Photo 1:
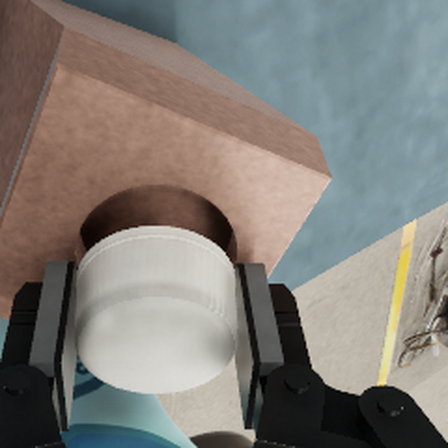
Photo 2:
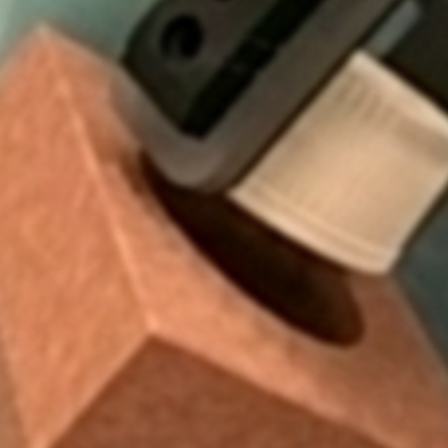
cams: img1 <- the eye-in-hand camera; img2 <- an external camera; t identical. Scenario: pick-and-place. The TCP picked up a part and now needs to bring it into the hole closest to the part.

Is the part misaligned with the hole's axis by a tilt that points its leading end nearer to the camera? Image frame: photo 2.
Yes

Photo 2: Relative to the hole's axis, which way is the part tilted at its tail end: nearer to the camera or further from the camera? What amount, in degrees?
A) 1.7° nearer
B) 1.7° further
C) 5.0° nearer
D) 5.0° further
D

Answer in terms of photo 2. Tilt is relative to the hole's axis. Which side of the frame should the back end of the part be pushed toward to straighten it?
Right

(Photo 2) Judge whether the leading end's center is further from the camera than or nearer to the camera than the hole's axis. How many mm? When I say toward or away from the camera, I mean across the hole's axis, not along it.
2 mm further

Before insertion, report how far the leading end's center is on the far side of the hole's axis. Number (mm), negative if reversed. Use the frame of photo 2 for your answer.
2

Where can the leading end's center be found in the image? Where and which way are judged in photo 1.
(156, 283)

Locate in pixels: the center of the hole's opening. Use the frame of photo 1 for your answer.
(157, 255)

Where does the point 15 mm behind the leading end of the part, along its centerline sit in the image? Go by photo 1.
(156, 329)

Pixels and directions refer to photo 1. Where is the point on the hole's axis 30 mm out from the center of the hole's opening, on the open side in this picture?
(158, 332)

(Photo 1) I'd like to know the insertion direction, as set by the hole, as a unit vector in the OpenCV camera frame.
[-0.06, -0.64, 0.77]

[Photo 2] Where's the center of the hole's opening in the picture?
(255, 239)

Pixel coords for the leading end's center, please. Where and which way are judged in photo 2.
(267, 187)

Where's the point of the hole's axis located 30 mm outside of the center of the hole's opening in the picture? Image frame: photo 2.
(404, 86)

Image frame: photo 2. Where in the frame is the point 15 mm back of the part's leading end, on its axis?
(329, 100)

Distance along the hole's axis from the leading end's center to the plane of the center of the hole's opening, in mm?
6 mm

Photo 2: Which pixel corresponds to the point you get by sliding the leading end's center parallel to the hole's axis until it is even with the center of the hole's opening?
(239, 218)

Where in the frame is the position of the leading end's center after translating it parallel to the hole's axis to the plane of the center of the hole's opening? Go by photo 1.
(156, 269)
